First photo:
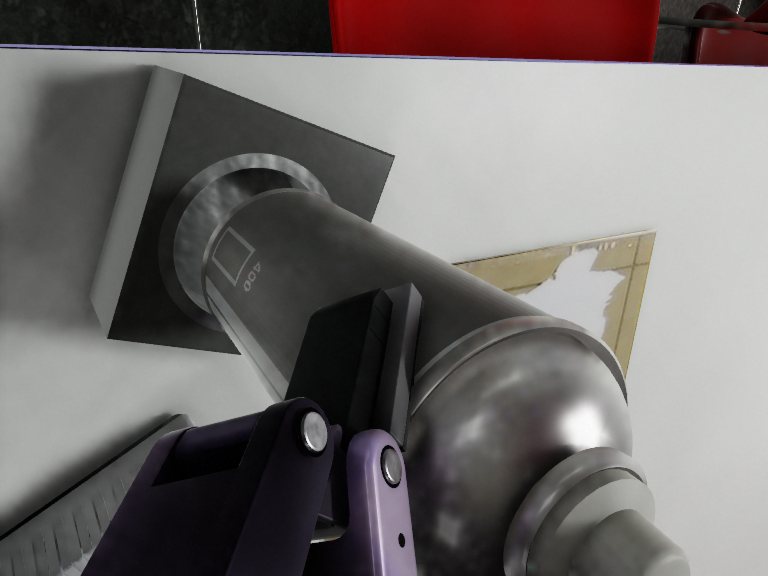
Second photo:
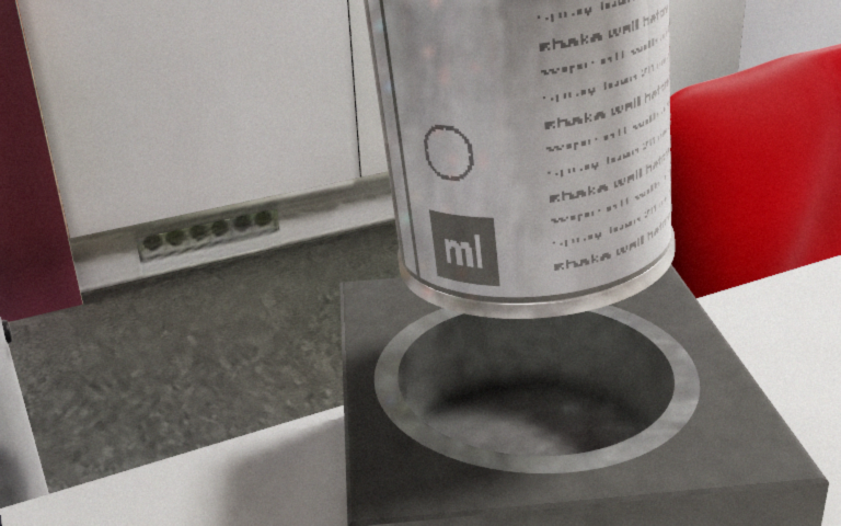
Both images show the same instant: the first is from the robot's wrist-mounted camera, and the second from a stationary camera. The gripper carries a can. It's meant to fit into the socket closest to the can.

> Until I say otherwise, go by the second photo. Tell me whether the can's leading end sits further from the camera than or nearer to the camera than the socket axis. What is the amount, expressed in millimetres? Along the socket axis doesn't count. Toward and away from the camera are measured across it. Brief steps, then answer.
The second photo: leading end at [534, 251], socket at [533, 370]
The first photo: leading end at [285, 270], socket at [255, 247]
Let g be the gap along the axis, d the offset away from the second photo's camera, and s the offset to the right in the second photo
s ≈ -0.4 mm
In the second photo it looks 28.5 mm out along the axis: 0.84 g + 0.54 d = 28.5
In the first photo it looks -0.7 mm across the axis (down is positive): -0.97 d - 0.23 s = -0.7
Solving: g = 33.4 mm, d = 0.8 mm
So: 0.8 mm further
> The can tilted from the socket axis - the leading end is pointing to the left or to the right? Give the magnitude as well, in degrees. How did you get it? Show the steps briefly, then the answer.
Leading end at [534, 251]
50 mm back along its center line: [518, 45]
If it were straight, that would be at [537, 44]
The difference has a component of 18.6 px to the left
At about 4.62 px/mm, that's 18.6 / 4.62 = 4.0 mm
Its rear end leans asin(4.0 / 50) = 5° that way, so its leading end points to the right
So: 5° right
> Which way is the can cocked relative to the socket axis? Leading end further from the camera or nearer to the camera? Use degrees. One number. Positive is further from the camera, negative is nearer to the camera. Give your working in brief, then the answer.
Leading end at [534, 251]
50 mm back along its center line: [518, 45]
If it were straight, that would be at [537, 44]
The difference has a component of 0.3 px further from the camera
At about 1.14 px/mm, that's 0.3 / 1.14 = 0.3 mm
Its rear end leans asin(0.3 / 50) = 0° that way
So: 0
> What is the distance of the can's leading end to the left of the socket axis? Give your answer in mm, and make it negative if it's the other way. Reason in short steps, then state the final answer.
Leading end at [534, 251], socket at [533, 370]
Gap along the axis ≈ 33.5 mm
Pushed straight in, it lands at [532, 368]
Its miss has a component of 1.4 px to the left
Scale that way ≈ 3.94 px/mm
Offset = 1.4 / 3.94 = 0.4 mm
So: 0.4
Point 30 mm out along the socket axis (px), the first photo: [281, 269]
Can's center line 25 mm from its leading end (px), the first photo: [308, 290]
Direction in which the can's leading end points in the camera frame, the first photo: [-0.46, -0.31, 0.83]
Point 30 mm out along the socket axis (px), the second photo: [535, 265]
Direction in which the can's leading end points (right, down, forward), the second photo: [0.12, 0.89, 0.43]
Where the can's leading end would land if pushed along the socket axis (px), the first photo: [255, 245]
